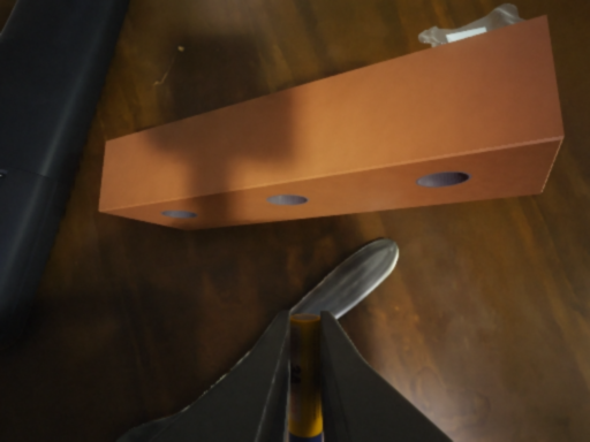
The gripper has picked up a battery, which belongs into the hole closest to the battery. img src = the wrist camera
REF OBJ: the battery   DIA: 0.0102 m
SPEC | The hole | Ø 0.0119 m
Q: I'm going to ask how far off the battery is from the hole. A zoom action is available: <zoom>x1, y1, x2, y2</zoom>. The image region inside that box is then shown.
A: <zoom>150, 122, 470, 442</zoom>
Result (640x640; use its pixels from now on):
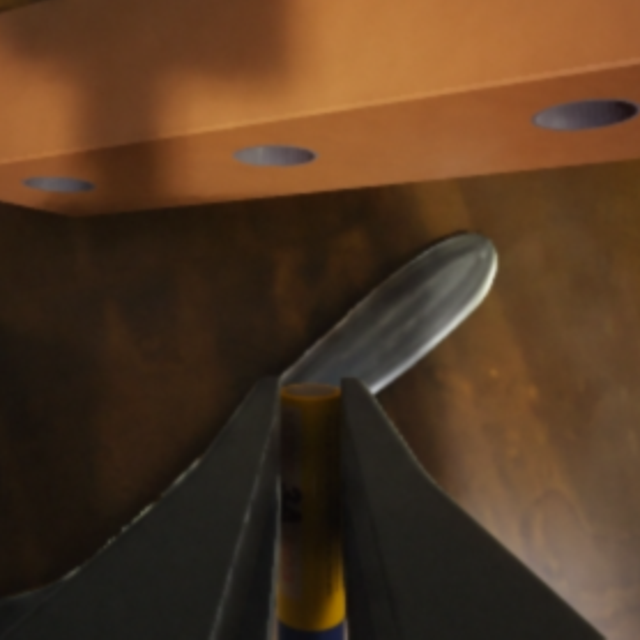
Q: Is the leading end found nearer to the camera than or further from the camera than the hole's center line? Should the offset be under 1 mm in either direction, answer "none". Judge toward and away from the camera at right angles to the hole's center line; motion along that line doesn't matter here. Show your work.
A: Leading end at [310, 389], hole at [275, 156]
Gap along the axis ≈ 35.0 mm
Pushed straight in, it lands at [309, 164]
Its miss has a component of 8.3 px further from the camera
Scale that way ≈ 1.56 px/mm
Offset = 8.3 / 1.56 = 5.3 mm
Answer: further
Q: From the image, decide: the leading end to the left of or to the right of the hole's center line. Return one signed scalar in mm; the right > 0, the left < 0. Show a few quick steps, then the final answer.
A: Leading end at [310, 389], hole at [275, 156]
Gap along the axis ≈ 35.0 mm
Pushed straight in, it lands at [309, 164]
Its miss has a component of 33.9 px to the right
Scale that way ≈ 6.37 px/mm
Offset = 33.9 / 6.37 = 5.3 mm
Answer: 5.3
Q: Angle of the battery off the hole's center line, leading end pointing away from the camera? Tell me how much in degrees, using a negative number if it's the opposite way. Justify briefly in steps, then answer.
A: If it were straight, the battery would be seen about 93° from end-on
It's seen about 103° from end-on
Its rear end leans 103 - 93 = 10° further from the camera, so its leading end points nearer to the camera
Answer: -10
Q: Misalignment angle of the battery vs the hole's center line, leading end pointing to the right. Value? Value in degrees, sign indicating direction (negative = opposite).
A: 0
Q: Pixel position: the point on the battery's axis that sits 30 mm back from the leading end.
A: [310, 590]
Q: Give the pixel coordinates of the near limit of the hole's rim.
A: [274, 146]
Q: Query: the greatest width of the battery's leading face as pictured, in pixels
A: 67 px
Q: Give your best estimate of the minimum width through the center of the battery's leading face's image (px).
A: 15 px
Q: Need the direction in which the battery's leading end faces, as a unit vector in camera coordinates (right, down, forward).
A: [0.00, -1.00, 0.02]
